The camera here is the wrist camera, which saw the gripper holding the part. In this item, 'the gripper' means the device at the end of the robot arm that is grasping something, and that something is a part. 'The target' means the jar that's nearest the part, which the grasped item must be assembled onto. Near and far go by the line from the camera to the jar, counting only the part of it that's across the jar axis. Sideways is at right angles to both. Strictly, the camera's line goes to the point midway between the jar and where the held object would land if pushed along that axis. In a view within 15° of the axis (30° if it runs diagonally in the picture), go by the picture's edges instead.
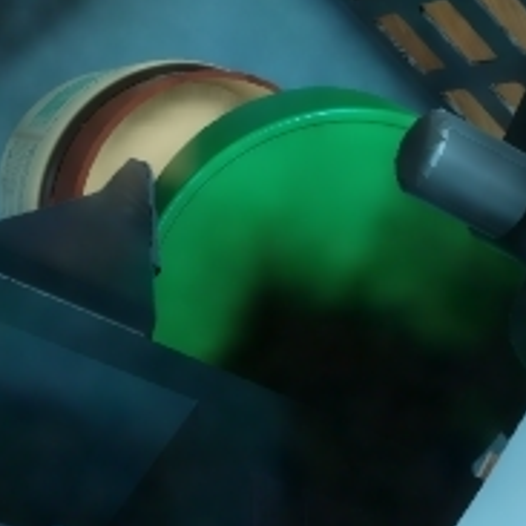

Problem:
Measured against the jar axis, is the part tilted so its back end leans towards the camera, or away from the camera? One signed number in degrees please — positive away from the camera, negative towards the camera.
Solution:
-12.3
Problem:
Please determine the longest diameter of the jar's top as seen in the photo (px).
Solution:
301 px
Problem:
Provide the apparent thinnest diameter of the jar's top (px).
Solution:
266 px
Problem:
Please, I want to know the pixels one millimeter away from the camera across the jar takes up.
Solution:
4.6
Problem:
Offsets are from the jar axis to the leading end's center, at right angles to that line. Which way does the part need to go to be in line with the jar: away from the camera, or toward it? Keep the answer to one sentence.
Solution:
It needs to go toward the camera.
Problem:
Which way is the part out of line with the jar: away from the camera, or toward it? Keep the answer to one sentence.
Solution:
It is out of line away from the camera.
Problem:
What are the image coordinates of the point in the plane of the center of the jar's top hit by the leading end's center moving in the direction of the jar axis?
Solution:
(250,249)
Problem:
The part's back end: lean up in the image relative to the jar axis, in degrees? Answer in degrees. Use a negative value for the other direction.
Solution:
-13.8
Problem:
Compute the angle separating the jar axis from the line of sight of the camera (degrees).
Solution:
22.7°
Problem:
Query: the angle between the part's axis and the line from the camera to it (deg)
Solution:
23.1°
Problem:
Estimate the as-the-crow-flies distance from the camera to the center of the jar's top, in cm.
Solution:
16.9 cm
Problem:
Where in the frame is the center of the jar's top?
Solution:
(218,215)
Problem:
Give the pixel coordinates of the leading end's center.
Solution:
(316,273)
